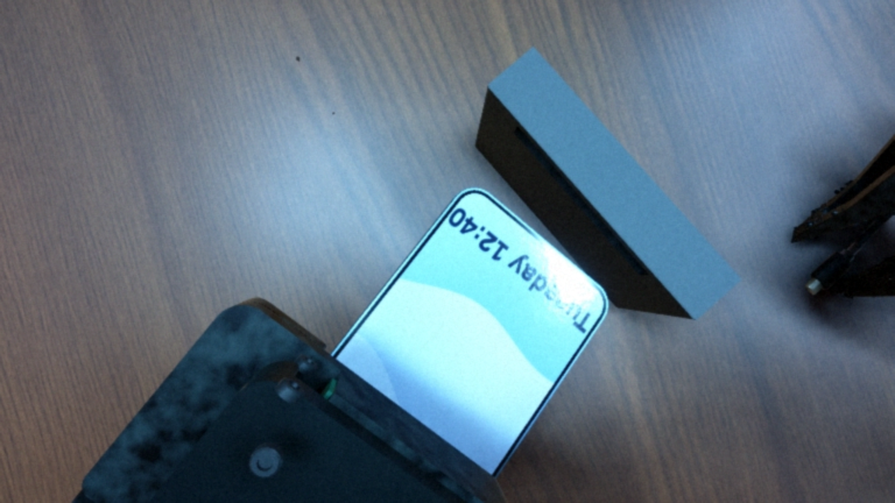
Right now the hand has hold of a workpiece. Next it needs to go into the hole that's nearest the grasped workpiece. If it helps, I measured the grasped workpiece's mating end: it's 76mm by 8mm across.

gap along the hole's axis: 21.9 mm
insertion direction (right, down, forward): [0.76, -0.65, 0.04]
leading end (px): [542, 240]
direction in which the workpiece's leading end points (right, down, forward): [0.60, -0.78, 0.19]

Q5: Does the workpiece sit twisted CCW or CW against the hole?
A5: It sits twisted 8° CW.

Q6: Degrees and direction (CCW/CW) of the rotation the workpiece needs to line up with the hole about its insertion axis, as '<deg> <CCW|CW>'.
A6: 8 CCW
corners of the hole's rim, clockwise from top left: [517, 125], [649, 275], [639, 275], [513, 132]
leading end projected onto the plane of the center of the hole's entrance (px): [583, 205]
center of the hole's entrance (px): [579, 201]
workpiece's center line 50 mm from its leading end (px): [467, 343]

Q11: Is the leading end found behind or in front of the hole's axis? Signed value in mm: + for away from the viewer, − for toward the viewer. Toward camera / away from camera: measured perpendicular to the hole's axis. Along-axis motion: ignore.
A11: -0.4

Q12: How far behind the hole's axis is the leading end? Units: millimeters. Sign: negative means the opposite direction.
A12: -0.4
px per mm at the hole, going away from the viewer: 0.8

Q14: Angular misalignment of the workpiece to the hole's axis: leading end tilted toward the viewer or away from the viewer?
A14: away
